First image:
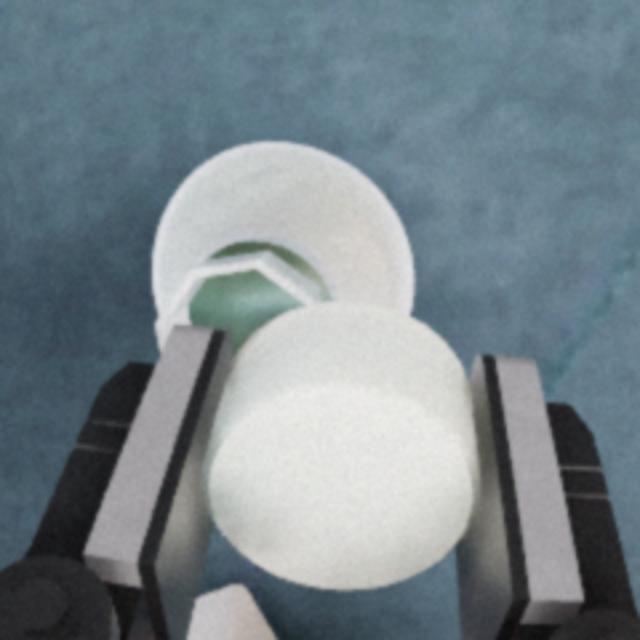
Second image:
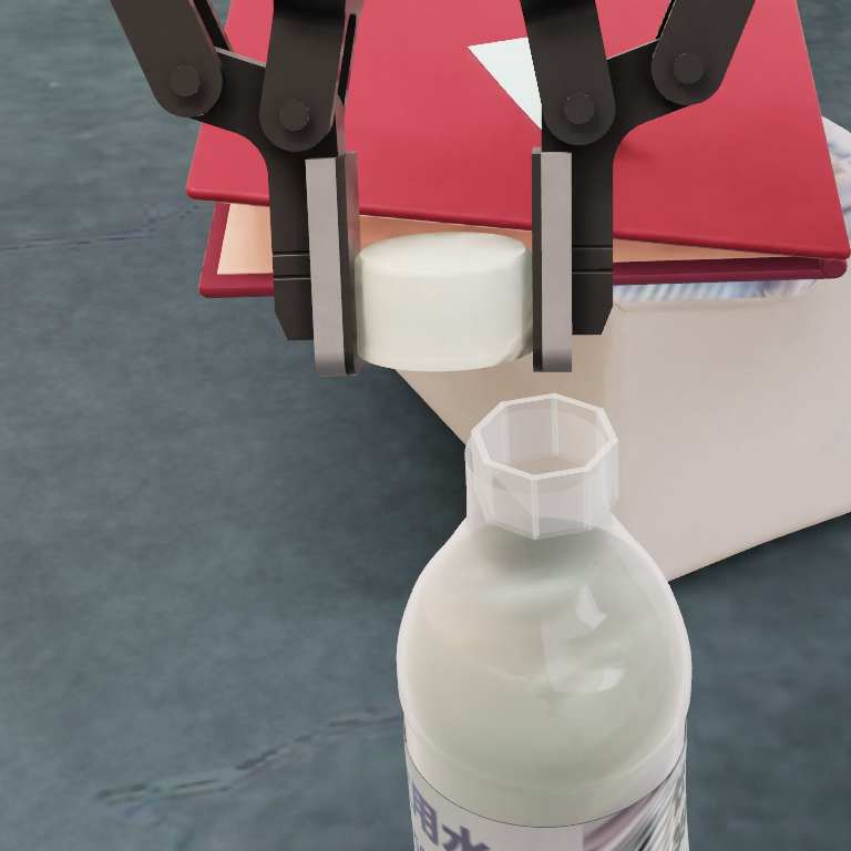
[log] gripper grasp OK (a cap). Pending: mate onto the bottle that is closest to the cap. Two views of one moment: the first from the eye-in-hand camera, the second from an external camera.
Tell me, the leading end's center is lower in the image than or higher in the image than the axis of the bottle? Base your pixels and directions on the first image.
lower
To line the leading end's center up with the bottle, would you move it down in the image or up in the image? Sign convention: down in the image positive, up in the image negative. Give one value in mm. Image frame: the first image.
-4.7
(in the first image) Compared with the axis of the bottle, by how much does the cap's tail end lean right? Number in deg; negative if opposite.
-2
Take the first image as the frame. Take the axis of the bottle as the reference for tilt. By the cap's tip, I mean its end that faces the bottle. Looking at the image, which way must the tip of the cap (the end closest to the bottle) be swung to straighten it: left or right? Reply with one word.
left
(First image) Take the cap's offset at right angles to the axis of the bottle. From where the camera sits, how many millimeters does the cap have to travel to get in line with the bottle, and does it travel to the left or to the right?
16.2 mm, to the left
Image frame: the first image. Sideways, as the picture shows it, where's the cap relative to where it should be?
Too far right
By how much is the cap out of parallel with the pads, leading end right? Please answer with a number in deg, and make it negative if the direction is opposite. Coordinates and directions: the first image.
0
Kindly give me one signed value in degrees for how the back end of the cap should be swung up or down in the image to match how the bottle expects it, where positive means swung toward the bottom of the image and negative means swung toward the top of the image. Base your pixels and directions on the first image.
-18°
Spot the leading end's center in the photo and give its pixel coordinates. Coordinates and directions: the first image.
[346, 412]
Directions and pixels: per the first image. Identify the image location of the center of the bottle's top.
[238, 345]
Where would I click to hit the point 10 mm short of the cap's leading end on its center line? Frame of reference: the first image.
[342, 462]
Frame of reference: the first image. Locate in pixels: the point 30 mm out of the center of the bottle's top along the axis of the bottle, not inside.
[197, 404]
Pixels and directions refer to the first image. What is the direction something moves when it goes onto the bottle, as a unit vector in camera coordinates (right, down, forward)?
[0.01, -0.18, 0.98]
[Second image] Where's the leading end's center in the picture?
[446, 345]
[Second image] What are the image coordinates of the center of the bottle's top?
[544, 435]
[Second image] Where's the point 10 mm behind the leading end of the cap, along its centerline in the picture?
[444, 290]
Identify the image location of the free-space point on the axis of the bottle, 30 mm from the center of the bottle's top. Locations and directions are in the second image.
[540, 292]
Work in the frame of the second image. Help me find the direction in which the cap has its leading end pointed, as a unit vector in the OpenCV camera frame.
[0.04, 0.95, 0.31]
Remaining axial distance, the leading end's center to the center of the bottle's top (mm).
17.5 mm
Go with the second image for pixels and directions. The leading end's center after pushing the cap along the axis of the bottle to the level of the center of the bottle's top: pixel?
[451, 426]
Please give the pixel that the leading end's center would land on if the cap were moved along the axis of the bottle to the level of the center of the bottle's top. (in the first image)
[348, 376]
